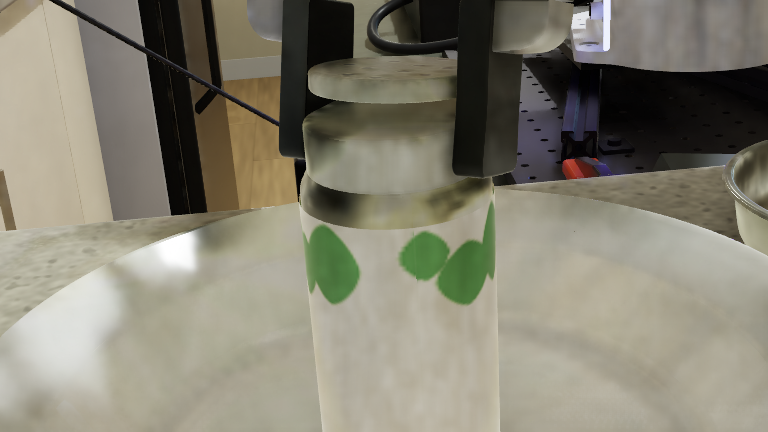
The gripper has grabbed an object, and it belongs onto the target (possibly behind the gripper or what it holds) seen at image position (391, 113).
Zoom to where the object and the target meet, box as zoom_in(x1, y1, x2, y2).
zoom_in(270, 0, 580, 310)
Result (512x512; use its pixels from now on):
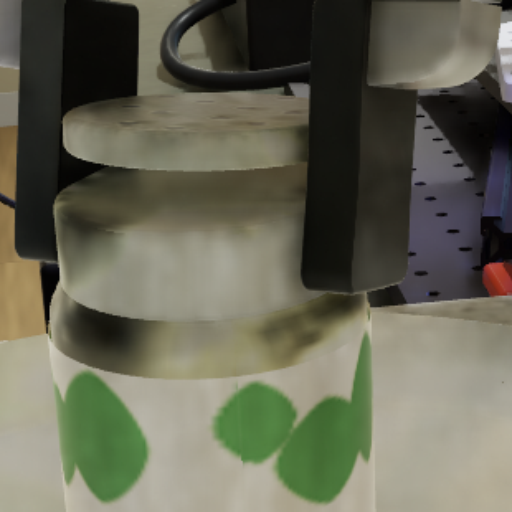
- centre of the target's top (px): (200, 186)
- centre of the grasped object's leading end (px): (205, 146)
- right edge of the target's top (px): (349, 177)
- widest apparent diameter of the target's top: 296 px
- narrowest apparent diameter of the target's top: 85 px
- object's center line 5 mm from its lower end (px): (204, 110)
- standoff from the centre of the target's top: 5.1 mm
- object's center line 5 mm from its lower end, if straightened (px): (202, 111)
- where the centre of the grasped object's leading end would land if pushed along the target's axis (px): (207, 182)
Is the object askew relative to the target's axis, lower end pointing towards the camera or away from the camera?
towards
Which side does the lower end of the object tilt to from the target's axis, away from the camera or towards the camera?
towards
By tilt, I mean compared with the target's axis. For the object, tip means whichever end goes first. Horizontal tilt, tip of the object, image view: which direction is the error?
Left
